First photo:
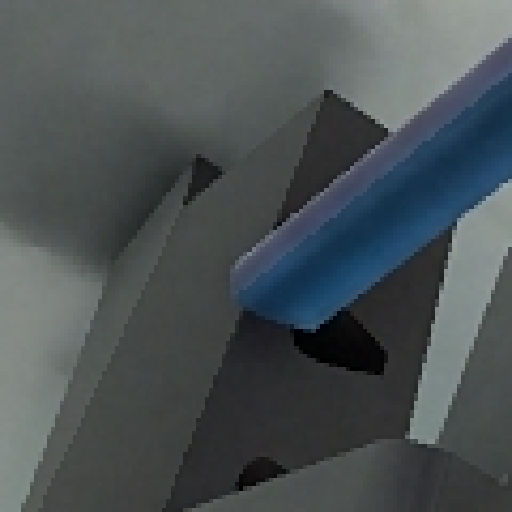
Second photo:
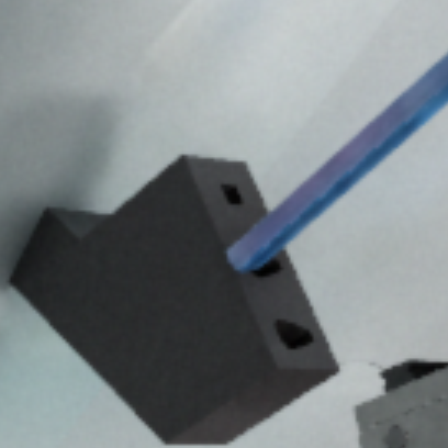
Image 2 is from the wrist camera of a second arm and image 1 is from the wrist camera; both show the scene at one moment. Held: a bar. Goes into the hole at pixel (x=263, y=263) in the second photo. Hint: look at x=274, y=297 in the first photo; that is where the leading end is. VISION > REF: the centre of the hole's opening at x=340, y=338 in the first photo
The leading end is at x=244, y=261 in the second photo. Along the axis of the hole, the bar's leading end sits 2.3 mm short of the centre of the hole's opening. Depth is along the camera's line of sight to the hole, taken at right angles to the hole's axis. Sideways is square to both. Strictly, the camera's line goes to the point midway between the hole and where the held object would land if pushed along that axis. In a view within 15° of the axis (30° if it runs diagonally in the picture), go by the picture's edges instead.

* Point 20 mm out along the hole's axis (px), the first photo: x=437, y=273
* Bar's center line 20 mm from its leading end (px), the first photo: x=375, y=216
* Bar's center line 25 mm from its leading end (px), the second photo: x=313, y=200
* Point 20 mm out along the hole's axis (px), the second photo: x=320, y=221
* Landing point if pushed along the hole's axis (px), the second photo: x=237, y=266
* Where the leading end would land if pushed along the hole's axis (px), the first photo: x=263, y=304
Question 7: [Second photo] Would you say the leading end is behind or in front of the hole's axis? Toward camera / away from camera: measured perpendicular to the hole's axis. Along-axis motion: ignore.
In front
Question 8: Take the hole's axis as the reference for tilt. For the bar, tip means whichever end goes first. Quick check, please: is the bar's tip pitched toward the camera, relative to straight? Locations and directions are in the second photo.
Yes
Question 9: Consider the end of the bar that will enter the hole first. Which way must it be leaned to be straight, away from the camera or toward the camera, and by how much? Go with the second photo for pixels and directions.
Away from the camera, 3°
